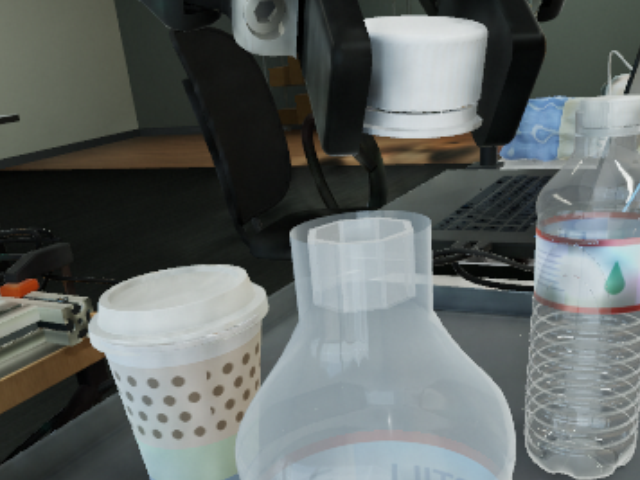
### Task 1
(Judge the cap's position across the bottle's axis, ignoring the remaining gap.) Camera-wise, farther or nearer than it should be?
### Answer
Farther
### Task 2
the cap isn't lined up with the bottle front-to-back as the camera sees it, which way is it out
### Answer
back, away from the camera
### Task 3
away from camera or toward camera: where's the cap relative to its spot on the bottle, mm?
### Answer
away from camera, 9.0 mm
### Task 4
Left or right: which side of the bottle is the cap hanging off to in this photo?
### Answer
right
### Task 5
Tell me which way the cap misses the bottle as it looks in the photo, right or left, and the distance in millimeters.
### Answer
Right, 10.5 millimeters
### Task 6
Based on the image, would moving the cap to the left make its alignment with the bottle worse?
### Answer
No
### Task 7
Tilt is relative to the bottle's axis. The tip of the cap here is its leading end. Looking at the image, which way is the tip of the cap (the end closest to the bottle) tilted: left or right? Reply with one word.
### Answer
left
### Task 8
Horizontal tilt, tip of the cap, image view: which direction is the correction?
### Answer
Right
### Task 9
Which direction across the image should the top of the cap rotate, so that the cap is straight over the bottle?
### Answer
Left
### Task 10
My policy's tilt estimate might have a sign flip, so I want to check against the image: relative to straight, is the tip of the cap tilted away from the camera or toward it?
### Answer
The tip is tilted away from the camera.
